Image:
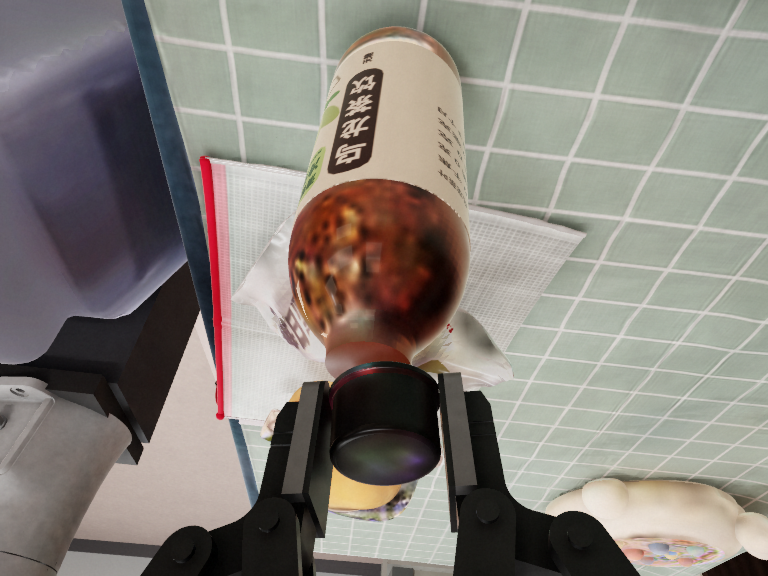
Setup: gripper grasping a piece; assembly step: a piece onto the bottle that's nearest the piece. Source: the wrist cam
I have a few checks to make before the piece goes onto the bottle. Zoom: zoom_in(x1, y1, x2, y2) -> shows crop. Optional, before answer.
zoom_in(270, 290, 470, 490)
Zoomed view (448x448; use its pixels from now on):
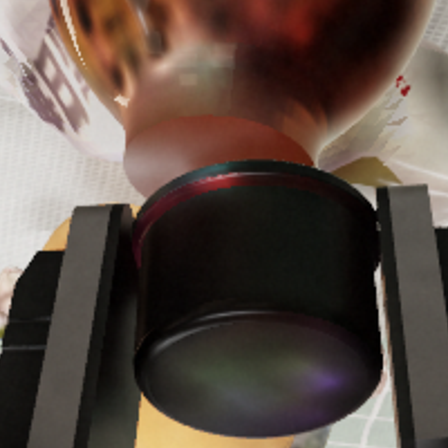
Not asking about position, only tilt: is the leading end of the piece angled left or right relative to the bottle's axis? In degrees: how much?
Left, 4°
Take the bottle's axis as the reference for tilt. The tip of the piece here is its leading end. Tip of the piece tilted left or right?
Left
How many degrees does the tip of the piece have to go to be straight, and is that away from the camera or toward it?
7°, toward the camera
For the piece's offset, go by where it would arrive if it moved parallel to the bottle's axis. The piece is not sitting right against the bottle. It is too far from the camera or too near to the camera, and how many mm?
Too far from the camera, by 3.7 mm.
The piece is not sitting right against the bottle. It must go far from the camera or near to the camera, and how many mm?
Near to the camera, by 3.7 mm.
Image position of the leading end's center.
[256, 239]
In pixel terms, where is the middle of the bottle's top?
[219, 172]
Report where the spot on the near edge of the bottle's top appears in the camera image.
[223, 115]
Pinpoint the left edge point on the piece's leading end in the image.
[130, 235]
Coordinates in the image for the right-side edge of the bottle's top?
[317, 181]
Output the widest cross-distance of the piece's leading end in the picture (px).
252 px
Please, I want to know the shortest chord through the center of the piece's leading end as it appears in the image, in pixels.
152 px
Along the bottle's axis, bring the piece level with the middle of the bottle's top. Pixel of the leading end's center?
[260, 190]
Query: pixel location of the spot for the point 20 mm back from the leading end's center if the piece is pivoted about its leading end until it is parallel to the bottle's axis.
[245, 383]
